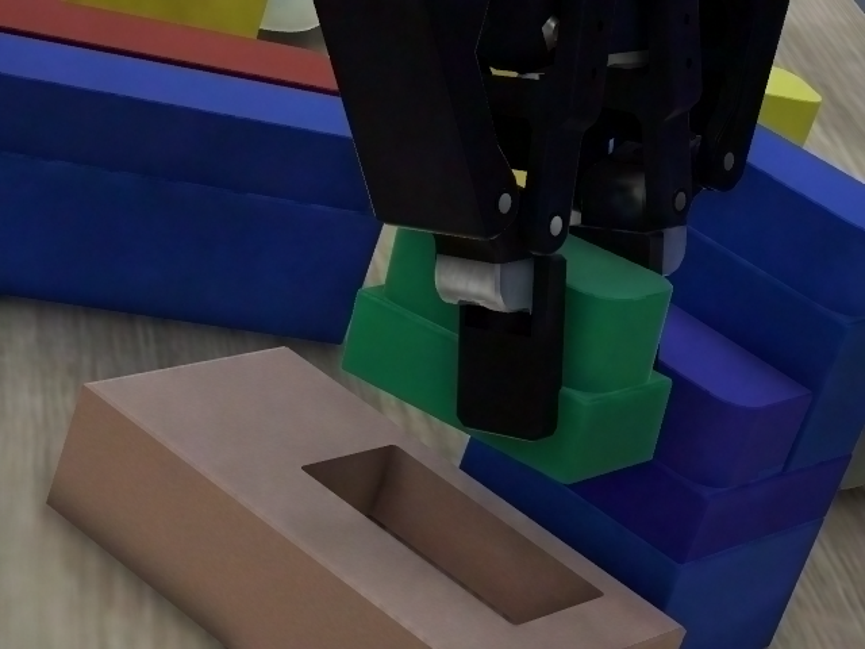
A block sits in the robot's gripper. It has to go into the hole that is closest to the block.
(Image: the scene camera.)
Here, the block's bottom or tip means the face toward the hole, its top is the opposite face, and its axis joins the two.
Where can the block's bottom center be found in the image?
(494, 413)
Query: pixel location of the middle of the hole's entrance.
(451, 530)
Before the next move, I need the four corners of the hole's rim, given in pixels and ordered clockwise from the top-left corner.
(298, 467), (394, 443), (606, 595), (514, 626)
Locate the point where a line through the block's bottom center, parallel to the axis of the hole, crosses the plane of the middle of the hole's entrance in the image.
(450, 531)
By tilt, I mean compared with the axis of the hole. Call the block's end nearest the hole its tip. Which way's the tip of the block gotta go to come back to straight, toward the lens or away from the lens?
Away
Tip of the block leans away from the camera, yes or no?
No
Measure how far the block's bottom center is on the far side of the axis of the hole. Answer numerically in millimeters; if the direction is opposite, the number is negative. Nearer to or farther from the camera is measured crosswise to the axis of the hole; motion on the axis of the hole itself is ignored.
0
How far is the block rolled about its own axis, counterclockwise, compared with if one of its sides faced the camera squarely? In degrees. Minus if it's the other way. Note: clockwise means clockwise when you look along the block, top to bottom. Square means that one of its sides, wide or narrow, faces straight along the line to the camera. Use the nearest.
-34
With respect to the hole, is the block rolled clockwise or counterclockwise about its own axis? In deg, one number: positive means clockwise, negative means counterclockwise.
0
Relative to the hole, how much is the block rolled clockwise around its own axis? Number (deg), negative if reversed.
0
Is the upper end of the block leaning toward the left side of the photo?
Yes
